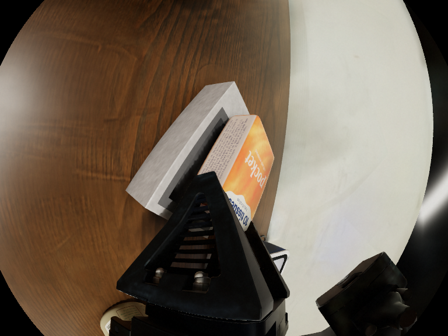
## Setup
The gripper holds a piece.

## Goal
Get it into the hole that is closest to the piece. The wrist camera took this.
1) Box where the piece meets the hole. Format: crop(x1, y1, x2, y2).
crop(80, 70, 300, 290)
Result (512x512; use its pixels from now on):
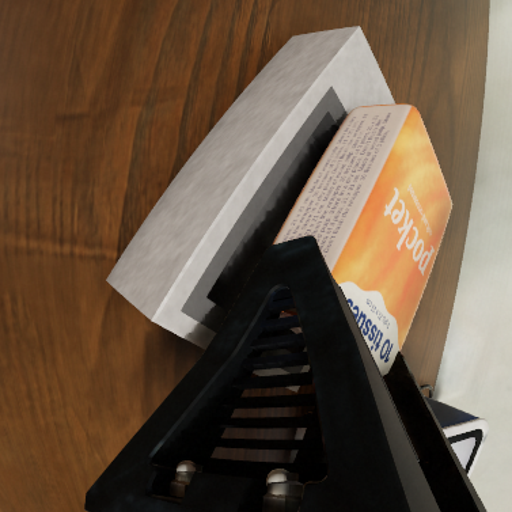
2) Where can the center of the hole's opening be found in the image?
(312, 241)
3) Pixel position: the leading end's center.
(335, 236)
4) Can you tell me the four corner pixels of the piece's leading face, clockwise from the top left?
(345, 110), (394, 200), (326, 353), (240, 293)
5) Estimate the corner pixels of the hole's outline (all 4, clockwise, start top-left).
(328, 110), (382, 203), (299, 357), (205, 298)
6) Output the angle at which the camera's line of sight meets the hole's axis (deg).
51°
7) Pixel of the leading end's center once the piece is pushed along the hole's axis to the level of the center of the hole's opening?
(314, 230)
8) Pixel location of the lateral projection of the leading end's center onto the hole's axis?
(333, 247)
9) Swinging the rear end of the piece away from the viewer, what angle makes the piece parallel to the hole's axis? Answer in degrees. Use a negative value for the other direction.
-1
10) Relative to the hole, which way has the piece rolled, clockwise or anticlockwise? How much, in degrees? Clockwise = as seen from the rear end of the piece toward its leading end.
0°
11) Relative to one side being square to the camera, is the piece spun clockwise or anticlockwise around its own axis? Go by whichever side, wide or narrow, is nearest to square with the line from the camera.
Clockwise
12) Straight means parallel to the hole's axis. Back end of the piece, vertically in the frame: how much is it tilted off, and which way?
4°, up
